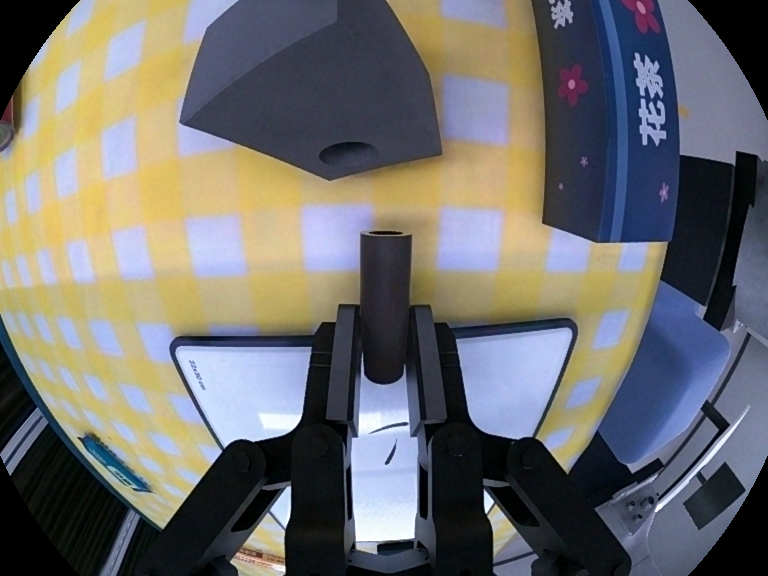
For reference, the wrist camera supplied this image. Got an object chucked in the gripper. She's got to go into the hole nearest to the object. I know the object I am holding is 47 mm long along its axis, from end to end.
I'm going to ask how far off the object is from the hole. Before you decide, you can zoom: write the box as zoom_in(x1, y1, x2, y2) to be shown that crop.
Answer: zoom_in(210, 140, 570, 500)
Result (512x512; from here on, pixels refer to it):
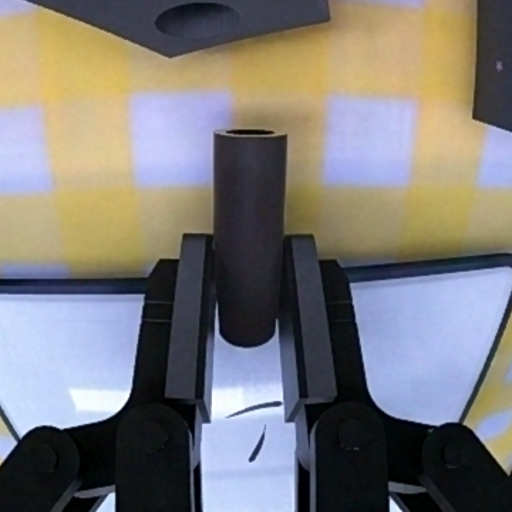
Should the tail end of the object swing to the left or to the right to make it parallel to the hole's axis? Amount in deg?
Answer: 4 degrees right
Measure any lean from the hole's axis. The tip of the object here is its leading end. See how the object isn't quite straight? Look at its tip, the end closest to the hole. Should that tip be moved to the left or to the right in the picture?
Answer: Left
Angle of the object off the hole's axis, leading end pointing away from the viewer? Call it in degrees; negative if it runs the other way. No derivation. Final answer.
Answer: -14
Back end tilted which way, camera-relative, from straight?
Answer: Away from the camera.
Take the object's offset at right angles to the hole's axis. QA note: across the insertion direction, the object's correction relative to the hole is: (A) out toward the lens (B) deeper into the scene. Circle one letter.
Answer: A
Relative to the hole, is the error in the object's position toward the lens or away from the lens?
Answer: Away from the lens
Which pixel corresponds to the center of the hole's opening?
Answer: [197, 21]
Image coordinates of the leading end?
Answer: [250, 130]
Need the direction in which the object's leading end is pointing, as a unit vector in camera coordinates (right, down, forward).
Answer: [0.01, -0.96, -0.27]
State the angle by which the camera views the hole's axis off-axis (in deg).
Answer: 65
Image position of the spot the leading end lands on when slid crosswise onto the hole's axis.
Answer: [202, 125]
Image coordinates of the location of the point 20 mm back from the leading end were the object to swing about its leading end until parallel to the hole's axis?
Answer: [257, 228]
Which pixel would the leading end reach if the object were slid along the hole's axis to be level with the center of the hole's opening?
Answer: [243, 36]
